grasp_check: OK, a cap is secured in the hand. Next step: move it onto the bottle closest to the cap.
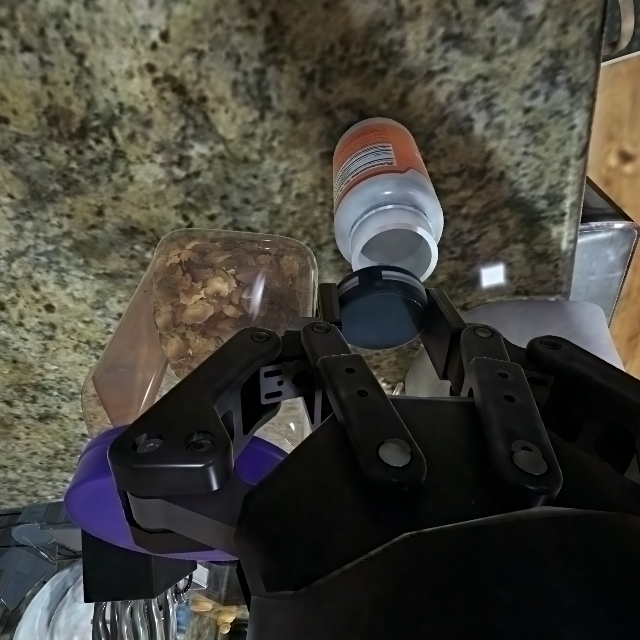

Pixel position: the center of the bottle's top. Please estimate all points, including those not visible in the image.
(394, 260)

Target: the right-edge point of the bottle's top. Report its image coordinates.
(438, 252)

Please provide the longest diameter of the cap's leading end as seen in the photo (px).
93 px

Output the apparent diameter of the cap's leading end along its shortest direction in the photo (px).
62 px

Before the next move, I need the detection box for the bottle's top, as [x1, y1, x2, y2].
[351, 222, 438, 293]

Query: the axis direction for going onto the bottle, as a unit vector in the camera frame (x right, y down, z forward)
[0.01, -0.69, 0.72]

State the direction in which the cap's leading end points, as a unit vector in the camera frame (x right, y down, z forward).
[0.00, -0.77, 0.64]

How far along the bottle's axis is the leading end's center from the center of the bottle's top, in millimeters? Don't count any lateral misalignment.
12 mm

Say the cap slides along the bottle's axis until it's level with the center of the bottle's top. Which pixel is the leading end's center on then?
(375, 280)

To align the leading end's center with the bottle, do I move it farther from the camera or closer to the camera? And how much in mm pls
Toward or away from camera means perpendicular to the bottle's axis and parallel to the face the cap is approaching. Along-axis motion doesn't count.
closer, 9 mm

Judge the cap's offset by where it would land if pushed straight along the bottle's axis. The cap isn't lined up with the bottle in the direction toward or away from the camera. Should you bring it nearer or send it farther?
Nearer

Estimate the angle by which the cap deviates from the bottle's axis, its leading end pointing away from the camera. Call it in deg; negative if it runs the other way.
-7

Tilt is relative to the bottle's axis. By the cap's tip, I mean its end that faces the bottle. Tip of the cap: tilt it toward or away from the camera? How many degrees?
Away, 7°
